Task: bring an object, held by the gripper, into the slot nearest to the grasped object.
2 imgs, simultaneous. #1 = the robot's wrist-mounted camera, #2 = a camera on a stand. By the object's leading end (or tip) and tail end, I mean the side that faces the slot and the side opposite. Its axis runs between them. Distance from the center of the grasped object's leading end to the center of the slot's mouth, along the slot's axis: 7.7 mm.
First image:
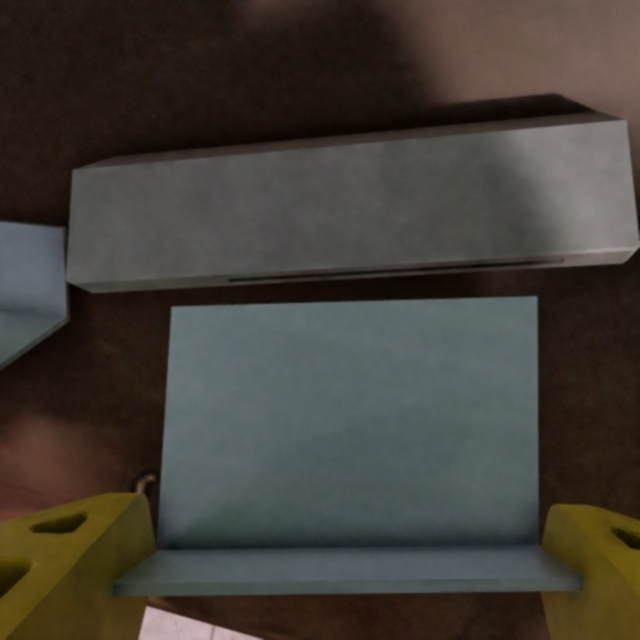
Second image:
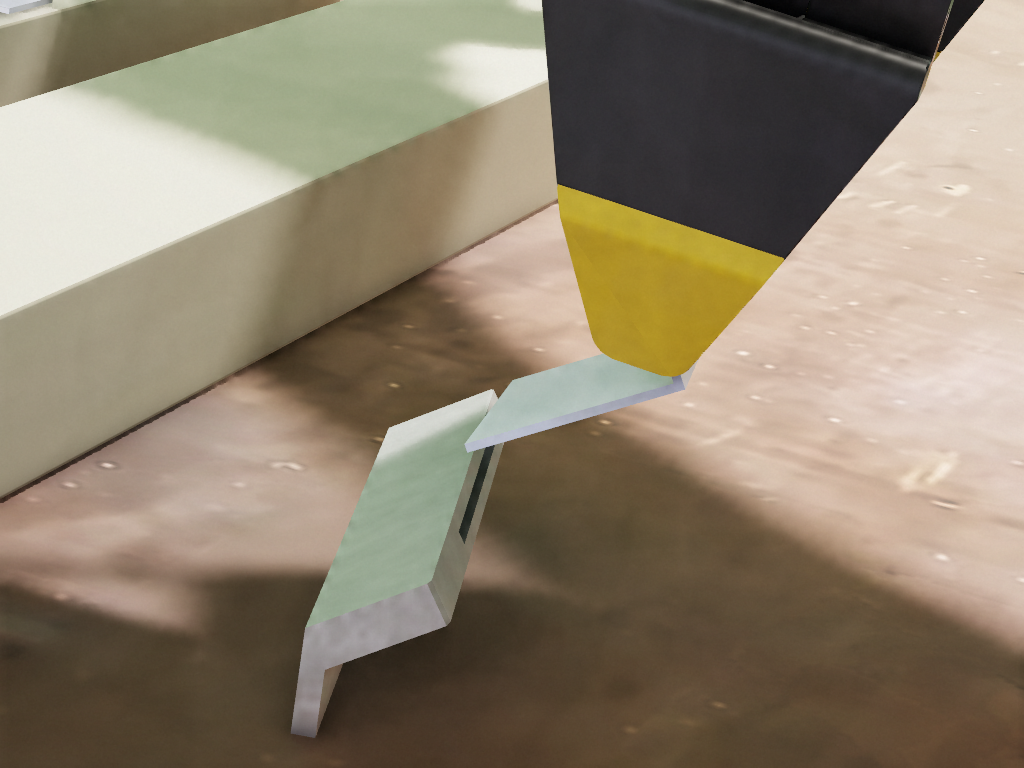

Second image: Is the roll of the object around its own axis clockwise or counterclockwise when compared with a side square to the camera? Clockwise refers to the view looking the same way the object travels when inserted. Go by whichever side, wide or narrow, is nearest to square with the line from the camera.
counterclockwise

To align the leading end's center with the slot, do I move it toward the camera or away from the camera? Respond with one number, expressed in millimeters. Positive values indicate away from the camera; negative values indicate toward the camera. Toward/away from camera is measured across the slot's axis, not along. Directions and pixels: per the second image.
7.8

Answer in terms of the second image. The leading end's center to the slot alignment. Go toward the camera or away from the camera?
away

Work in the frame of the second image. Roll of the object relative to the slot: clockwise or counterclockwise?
clockwise

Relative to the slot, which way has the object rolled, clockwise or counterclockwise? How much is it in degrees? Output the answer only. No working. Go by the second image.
clockwise, 8°

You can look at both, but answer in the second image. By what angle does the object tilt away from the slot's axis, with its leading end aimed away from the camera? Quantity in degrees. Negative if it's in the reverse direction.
-1

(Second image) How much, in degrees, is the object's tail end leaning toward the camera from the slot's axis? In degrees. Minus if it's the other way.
-1

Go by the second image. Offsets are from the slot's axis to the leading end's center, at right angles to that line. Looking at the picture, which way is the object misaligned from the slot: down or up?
Up

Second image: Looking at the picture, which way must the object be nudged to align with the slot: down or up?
Down

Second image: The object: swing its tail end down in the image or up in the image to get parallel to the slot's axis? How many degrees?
up, 4°

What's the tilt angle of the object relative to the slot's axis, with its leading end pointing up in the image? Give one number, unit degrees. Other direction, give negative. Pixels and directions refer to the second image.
4
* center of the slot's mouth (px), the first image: x=388, y=271
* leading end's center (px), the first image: x=352, y=302
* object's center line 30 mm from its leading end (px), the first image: x=358, y=502
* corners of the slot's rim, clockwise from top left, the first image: x=224, y=278, x=564, y=259, x=562, y=263, x=228, y=282
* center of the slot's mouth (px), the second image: x=480, y=478
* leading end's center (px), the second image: x=491, y=414
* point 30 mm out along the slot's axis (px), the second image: x=637, y=420
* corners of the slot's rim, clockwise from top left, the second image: x=494, y=419, x=499, y=431, x=464, y=544, x=458, y=531
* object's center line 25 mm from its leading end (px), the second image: x=628, y=373
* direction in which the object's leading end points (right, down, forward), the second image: [-0.94, 0.28, 0.19]
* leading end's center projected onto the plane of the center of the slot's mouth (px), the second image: x=450, y=429
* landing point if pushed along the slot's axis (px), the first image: x=351, y=254

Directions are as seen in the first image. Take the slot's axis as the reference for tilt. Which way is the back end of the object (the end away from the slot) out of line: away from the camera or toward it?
Away from the camera

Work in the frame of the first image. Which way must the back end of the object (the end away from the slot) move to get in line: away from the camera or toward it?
Toward it
